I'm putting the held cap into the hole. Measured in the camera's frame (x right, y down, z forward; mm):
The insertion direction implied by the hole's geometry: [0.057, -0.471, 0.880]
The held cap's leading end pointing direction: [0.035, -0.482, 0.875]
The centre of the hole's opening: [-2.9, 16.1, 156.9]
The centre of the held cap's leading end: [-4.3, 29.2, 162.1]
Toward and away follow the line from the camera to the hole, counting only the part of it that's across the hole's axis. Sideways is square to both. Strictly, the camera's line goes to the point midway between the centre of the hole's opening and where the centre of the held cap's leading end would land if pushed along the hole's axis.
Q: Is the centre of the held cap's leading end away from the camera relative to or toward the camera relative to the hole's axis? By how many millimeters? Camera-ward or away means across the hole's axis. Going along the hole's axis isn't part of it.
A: 14 mm away
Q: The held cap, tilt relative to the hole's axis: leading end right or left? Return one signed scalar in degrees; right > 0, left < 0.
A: -1
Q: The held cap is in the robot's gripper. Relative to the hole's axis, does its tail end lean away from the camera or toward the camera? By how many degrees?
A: 1° away
